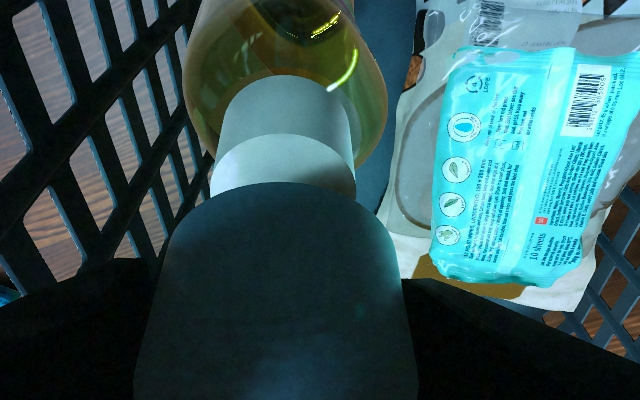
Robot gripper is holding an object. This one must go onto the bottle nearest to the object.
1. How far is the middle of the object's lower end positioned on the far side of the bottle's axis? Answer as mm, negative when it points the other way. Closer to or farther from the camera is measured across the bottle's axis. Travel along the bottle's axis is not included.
-3.1
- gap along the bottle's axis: 20.4 mm
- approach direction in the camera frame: [-0.04, -0.64, 0.77]
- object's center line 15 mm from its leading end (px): (279, 360)
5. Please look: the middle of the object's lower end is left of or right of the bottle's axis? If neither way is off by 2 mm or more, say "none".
none
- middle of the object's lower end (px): (283, 269)
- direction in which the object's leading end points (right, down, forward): [-0.03, -0.64, 0.76]
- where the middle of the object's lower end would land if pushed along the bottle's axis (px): (285, 186)
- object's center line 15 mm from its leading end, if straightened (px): (280, 359)
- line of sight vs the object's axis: 49°
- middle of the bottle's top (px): (284, 199)
